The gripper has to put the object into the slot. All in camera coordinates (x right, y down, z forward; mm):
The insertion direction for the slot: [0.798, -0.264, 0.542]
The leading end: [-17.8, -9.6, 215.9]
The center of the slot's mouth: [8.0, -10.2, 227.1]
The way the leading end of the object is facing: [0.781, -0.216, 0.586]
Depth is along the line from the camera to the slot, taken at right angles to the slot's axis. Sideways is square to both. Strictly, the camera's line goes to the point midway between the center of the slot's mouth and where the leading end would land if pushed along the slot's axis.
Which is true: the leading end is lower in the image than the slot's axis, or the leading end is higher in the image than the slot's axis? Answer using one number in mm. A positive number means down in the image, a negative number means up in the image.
-7.3
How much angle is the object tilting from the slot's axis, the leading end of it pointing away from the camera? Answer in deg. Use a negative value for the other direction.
2.9
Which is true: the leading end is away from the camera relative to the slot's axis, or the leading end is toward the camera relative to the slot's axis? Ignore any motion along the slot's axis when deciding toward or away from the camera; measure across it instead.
away
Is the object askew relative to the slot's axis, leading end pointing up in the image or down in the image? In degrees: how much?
down, 2.5 degrees
